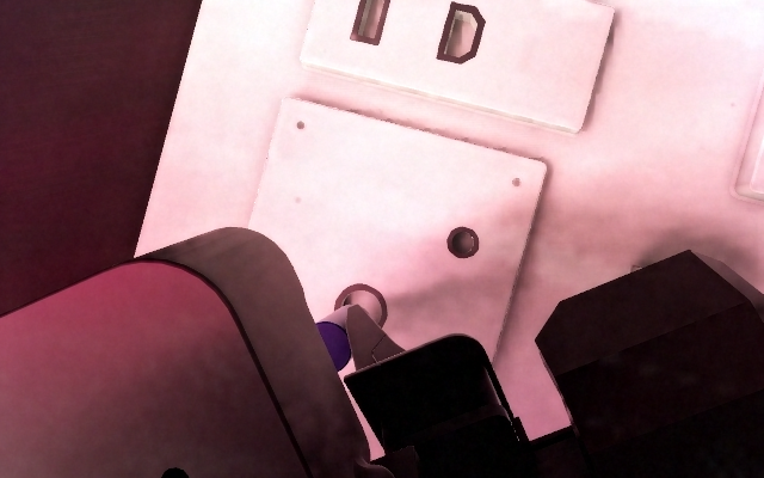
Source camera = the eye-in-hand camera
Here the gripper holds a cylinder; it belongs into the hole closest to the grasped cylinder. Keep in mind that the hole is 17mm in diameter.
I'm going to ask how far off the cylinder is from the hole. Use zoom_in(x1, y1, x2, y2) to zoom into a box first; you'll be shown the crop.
zoom_in(280, 250, 400, 370)
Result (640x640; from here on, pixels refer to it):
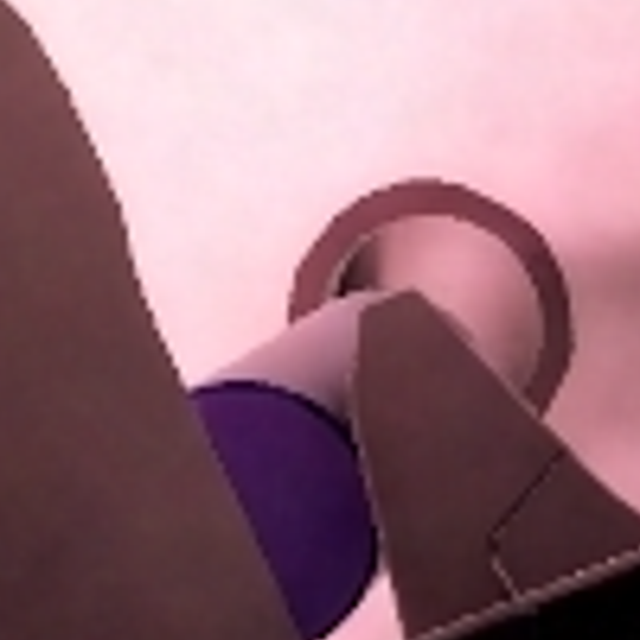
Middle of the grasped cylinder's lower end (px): (384, 401)
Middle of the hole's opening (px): (430, 327)
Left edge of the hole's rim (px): (317, 326)
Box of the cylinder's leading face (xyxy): [273, 289, 496, 513]
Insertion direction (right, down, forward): [0.10, 0.00, 0.99]
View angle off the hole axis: 10.1 degrees
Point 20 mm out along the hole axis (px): (391, 359)
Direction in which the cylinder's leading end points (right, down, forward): [0.12, 0.00, 0.99]
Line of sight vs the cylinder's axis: 12.2 degrees
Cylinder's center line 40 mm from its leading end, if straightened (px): (281, 493)
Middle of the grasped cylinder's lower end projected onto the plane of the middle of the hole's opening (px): (418, 371)
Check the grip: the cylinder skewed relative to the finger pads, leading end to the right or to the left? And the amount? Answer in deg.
Right, 0.7 degrees
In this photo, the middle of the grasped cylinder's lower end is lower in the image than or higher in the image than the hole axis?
Lower
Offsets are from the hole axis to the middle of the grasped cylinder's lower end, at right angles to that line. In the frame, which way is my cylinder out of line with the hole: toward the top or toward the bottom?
bottom
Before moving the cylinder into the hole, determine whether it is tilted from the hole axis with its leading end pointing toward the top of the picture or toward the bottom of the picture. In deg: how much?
0.0 degrees
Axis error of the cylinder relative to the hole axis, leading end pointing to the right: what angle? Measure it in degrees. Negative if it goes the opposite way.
1.0
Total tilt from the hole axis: 1.0 degrees
